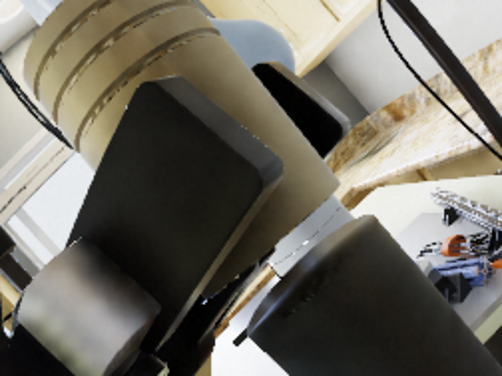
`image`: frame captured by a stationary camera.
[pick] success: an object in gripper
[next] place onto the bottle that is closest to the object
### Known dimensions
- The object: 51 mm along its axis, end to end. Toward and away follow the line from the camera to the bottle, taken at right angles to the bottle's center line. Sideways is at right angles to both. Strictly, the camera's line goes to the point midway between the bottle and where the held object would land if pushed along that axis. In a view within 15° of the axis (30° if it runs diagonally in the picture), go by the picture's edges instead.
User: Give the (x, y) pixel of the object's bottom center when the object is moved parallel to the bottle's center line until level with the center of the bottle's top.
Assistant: (302, 272)
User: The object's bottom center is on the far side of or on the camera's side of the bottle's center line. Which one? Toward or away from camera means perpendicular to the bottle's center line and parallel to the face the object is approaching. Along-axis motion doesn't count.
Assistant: far side
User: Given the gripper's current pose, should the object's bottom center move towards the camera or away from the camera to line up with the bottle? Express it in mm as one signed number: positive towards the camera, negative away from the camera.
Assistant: 3.7
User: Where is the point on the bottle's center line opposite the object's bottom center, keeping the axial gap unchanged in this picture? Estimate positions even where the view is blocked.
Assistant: (277, 240)
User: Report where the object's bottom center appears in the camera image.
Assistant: (272, 240)
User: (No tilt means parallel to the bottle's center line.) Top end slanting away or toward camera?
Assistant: away
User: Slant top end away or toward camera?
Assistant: toward
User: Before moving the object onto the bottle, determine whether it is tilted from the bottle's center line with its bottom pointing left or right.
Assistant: left
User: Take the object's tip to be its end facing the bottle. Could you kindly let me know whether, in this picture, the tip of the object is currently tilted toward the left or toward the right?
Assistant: The tip is tilted toward the left.
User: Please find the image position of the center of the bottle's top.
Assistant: (308, 273)
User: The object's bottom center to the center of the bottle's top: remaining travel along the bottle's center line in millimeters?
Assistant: 7.5 mm
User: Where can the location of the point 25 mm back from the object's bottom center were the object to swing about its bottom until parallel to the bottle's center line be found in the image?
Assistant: (172, 133)
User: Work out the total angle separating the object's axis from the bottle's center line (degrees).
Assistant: 5.2
